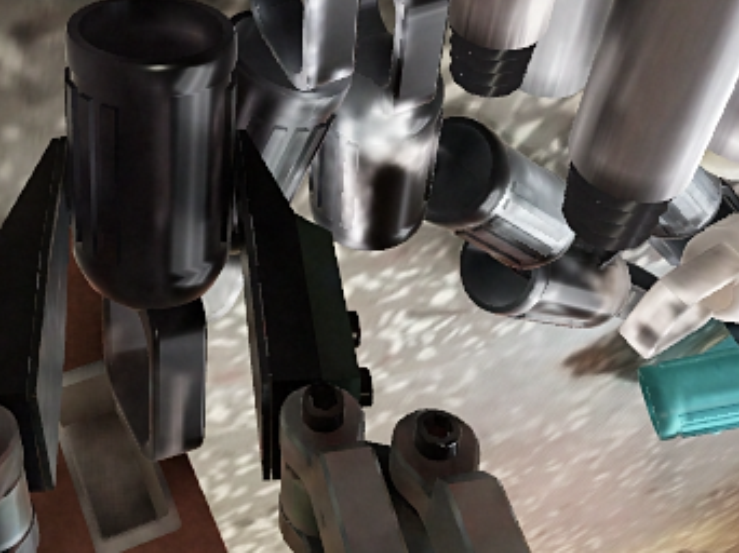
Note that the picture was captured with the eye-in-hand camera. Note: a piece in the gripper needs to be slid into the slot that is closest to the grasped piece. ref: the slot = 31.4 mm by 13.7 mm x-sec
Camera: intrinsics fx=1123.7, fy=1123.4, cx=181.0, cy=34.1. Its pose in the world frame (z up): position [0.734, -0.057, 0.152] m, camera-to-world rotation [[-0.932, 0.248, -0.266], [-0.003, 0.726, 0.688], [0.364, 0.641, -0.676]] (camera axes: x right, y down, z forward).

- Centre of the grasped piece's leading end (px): x=151, y=421
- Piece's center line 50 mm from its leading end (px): x=158, y=199
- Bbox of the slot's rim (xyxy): [49, 369, 171, 541]
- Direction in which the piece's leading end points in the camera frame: [-0.04, 0.91, 0.42]
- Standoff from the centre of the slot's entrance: 4.8 mm
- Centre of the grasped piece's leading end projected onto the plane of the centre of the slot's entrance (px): x=151, y=433
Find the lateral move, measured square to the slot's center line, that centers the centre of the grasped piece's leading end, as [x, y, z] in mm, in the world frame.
[8.9, -0.2, 0.3]
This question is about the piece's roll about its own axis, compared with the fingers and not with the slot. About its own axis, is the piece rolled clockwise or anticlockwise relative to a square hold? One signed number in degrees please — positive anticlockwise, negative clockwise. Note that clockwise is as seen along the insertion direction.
21.4
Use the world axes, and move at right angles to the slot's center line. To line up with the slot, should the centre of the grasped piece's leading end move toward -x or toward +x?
+x
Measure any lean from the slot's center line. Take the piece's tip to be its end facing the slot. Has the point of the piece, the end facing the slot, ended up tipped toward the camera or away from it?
Toward the camera
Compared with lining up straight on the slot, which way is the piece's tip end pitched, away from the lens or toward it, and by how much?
Toward the lens, 17.9°
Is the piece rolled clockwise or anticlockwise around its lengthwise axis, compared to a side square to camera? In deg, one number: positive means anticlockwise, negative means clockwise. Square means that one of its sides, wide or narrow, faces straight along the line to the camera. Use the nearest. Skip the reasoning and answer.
22.7
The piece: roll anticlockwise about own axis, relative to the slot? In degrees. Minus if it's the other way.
0.7
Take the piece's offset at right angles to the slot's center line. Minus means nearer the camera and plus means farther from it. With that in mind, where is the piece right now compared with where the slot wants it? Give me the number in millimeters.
+3.1 mm
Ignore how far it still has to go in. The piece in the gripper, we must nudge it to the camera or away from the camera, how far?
To the camera, 3.1 mm.
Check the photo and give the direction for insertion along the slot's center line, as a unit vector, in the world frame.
[0.02, 1.00, 0.00]
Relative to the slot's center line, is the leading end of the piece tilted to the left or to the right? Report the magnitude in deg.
Left, 1.9 degrees
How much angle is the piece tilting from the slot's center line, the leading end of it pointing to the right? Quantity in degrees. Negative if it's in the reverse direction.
-1.9
